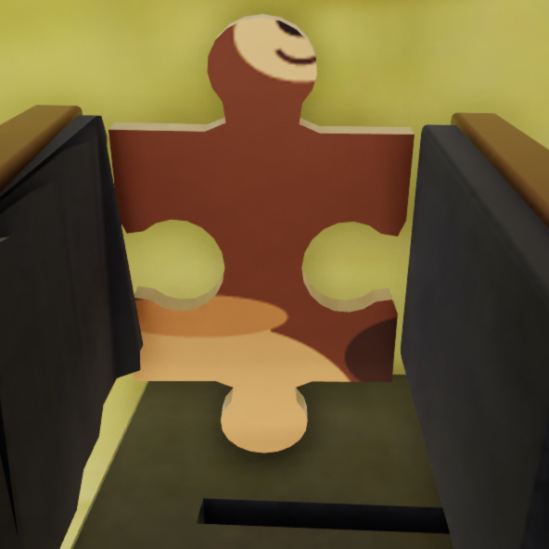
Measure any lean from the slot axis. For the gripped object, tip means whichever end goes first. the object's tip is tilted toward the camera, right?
no
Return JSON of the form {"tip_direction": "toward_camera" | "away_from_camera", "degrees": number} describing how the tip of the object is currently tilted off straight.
{"tip_direction": "away_from_camera", "degrees": 2}
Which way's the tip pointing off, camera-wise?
Away from the camera.
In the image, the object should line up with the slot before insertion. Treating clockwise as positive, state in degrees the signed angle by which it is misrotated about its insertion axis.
-4°
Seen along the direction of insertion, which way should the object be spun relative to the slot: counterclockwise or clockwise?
It should be spun clockwise.
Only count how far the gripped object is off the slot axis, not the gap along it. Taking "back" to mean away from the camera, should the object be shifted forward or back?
forward
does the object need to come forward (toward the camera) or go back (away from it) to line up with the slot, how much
forward, 5.0 mm
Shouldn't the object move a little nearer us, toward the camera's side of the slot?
Yes
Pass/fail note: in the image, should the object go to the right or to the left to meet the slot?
To the right
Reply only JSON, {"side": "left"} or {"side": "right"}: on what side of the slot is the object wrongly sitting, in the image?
{"side": "left"}
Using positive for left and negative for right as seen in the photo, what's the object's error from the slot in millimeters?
+7.6 mm
